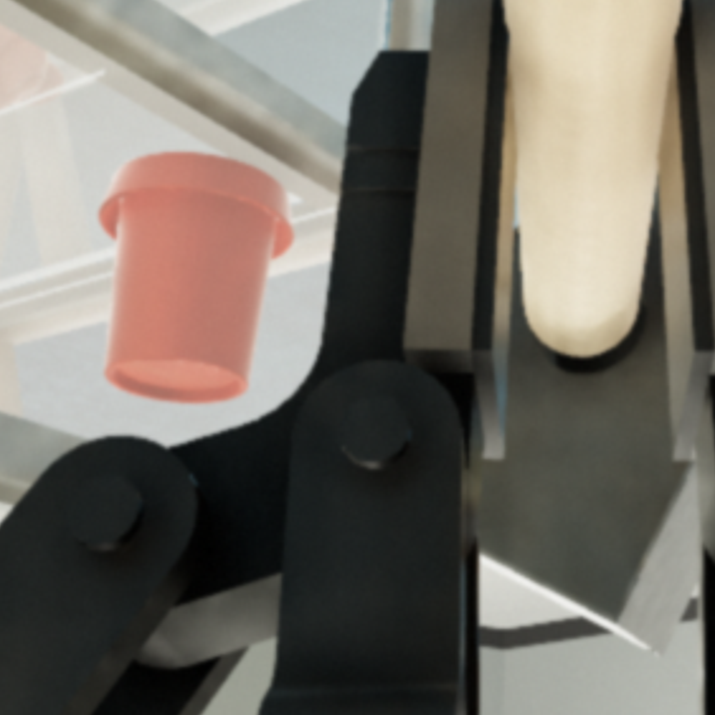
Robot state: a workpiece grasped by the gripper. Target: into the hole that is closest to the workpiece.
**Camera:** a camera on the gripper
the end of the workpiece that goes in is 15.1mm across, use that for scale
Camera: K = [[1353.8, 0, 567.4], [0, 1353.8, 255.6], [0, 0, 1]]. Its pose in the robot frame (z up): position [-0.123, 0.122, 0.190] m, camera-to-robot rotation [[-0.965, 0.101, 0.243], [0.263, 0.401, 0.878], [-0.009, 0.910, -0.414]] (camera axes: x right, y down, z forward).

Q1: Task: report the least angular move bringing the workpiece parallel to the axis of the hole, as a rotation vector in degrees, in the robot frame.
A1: [1, 0, 15]

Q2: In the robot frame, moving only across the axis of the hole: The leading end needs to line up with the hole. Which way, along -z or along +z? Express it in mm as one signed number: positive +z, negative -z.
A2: -0.2

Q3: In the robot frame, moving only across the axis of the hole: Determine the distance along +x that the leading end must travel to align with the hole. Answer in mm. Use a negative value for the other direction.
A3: 0.0

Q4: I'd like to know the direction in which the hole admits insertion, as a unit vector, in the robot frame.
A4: [0.00, 1.00, 0.00]

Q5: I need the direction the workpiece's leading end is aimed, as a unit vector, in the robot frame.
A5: [0.27, 0.96, -0.02]
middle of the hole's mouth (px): [588, 317]
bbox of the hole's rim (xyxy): [531, 263, 646, 373]
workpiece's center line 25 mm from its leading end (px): [583, 231]
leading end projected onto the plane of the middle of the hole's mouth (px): [588, 318]
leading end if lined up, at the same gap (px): [580, 306]
